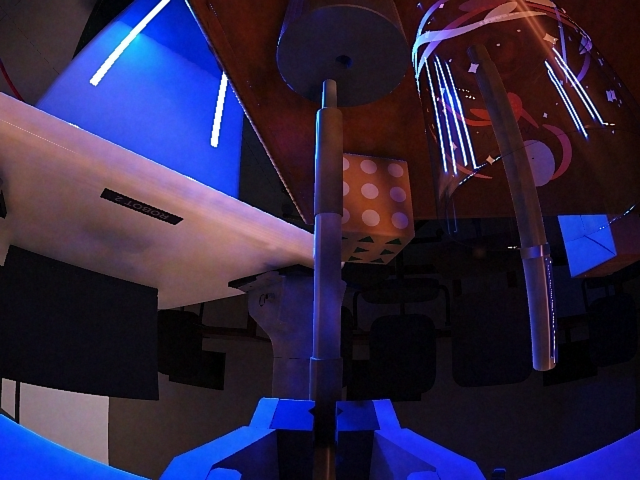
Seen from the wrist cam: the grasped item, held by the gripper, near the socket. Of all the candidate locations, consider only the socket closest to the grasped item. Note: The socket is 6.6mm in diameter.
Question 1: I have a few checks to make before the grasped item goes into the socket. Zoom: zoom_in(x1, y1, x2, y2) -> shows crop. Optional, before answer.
zoom_in(250, 30, 390, 170)
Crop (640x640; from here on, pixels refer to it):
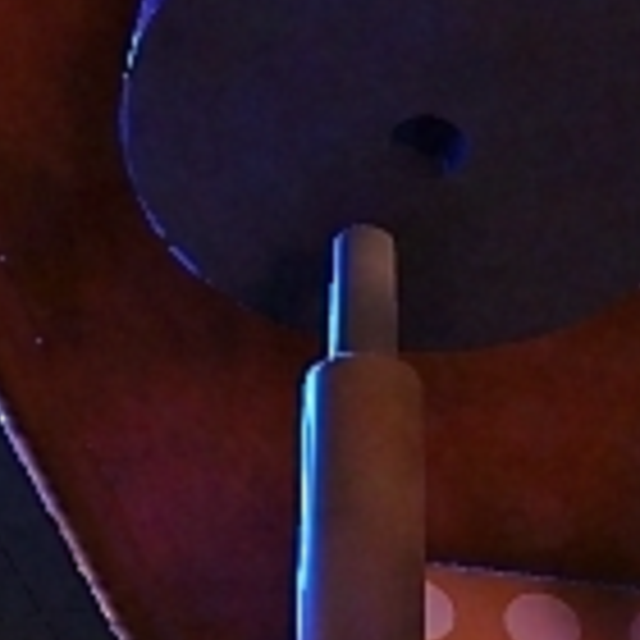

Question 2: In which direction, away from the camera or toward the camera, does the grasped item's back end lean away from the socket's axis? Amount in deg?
9 degrees away

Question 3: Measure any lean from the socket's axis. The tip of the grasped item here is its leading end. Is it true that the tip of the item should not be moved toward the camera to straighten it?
Yes

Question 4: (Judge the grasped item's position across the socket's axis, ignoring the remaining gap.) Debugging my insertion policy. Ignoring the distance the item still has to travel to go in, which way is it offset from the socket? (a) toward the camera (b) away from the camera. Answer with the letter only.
b

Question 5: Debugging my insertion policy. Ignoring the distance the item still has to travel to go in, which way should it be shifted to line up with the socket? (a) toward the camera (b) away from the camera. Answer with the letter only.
a

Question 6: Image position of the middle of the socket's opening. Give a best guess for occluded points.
(426, 147)

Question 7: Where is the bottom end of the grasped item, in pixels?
(364, 241)

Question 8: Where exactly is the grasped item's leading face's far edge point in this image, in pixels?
(365, 260)

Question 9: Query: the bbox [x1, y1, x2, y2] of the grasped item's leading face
[334, 222, 394, 260]

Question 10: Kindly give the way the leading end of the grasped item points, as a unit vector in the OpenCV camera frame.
[0.02, -0.98, 0.22]

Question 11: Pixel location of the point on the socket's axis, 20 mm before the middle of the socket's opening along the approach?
(429, 307)

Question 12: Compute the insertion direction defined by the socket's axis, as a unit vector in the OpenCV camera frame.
[0.03, -0.93, 0.37]

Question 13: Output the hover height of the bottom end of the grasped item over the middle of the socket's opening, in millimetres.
7

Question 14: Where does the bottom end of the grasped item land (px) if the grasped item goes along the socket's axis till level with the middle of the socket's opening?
(365, 187)
